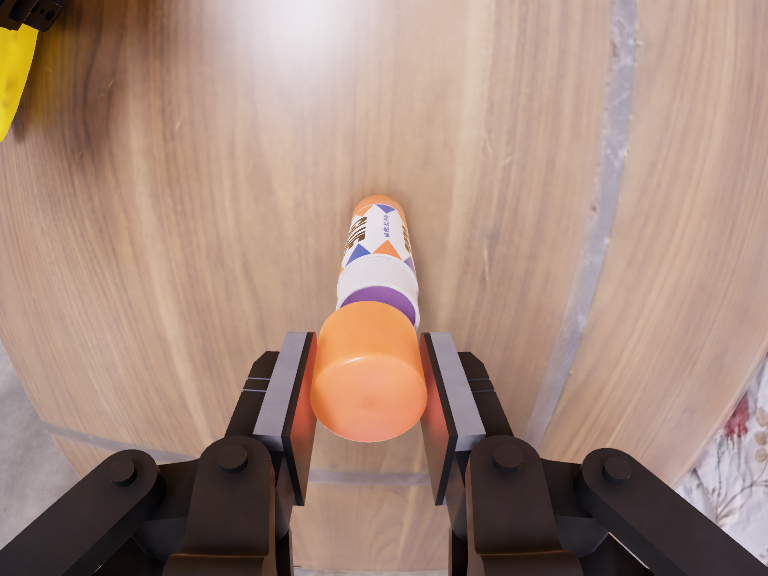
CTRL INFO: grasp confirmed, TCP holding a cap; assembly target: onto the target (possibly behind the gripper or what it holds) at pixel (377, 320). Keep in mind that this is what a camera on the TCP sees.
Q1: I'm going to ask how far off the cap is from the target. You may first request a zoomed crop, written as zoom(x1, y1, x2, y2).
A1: zoom(240, 220, 460, 440)
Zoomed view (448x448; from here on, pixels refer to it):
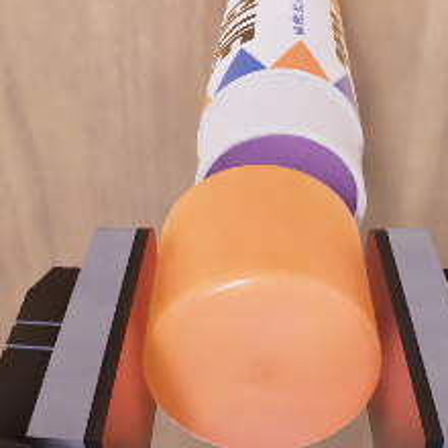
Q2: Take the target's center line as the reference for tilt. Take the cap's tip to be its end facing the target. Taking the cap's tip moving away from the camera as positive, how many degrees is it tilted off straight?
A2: 4°
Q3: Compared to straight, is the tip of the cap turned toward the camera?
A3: No
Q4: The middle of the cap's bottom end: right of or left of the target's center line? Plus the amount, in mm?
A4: 2 mm left
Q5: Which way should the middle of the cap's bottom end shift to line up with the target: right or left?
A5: Right
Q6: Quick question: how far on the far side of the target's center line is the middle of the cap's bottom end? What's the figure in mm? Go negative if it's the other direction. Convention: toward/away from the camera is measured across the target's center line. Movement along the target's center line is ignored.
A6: 2
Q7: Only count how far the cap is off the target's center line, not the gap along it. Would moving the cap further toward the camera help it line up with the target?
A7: Yes
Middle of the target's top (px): (279,205)
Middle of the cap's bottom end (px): (260,254)
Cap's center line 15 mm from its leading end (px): (261,321)
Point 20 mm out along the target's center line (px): (278,293)
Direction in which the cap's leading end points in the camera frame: [-0.05, -0.40, 0.91]
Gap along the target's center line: 9 mm
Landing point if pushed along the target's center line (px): (261,218)
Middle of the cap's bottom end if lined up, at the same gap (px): (278,241)
